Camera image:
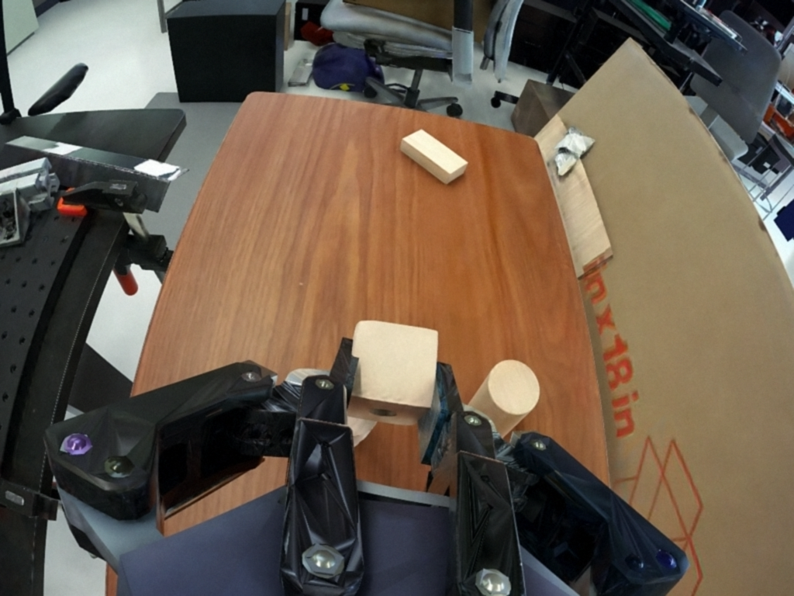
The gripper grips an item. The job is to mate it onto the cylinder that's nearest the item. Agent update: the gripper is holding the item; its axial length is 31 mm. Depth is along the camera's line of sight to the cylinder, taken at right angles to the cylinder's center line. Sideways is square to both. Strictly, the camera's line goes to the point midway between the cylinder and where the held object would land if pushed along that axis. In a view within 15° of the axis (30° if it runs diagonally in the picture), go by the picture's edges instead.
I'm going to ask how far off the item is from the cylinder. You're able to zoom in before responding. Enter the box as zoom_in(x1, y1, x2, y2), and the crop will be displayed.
zoom_in(270, 320, 440, 490)
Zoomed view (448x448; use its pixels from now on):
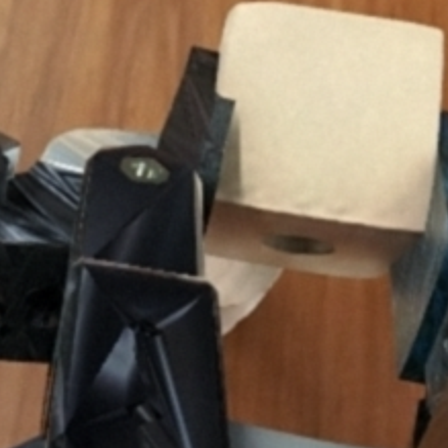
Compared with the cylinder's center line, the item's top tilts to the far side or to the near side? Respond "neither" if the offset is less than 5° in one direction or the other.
neither
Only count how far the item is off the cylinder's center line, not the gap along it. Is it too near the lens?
No
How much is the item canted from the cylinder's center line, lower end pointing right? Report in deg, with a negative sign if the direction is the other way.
-1
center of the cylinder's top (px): (214, 229)
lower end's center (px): (292, 177)
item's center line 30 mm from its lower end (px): (330, 107)
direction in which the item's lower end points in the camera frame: [-0.20, 0.49, 0.85]
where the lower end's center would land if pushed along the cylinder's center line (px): (264, 230)
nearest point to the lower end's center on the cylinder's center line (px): (232, 175)
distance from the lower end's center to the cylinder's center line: 9.2 mm
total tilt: 1°
